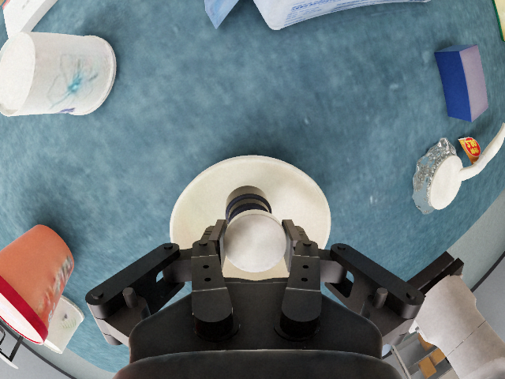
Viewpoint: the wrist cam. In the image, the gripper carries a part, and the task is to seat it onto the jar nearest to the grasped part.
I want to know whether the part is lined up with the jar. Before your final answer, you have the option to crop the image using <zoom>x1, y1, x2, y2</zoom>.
<zoom>150, 130, 290, 270</zoom>
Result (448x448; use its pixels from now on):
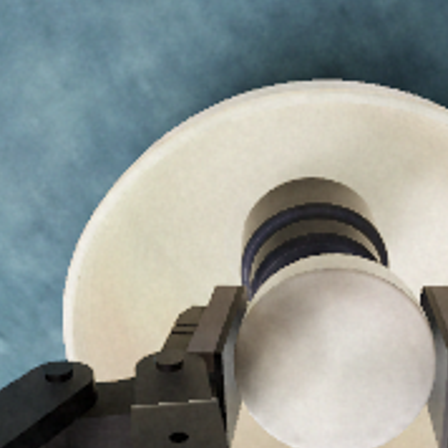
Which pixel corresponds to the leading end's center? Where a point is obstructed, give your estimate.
(334, 345)
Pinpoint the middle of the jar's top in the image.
(319, 298)
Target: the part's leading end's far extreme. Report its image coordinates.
(348, 428)
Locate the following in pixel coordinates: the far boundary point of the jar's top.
(329, 351)
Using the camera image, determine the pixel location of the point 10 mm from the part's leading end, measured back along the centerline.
(335, 363)
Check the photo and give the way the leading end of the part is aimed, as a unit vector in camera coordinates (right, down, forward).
[0.00, -0.14, 0.99]
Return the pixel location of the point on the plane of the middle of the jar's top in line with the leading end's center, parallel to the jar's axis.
(322, 277)
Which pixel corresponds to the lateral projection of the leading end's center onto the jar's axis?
(331, 367)
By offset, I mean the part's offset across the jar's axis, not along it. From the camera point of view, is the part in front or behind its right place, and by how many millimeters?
In front, 6 mm
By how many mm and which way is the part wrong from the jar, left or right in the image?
1 mm right
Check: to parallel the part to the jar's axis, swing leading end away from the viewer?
No
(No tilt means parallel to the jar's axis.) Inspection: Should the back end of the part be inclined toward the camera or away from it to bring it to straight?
The back end should be inclined 16.1° away from the camera.
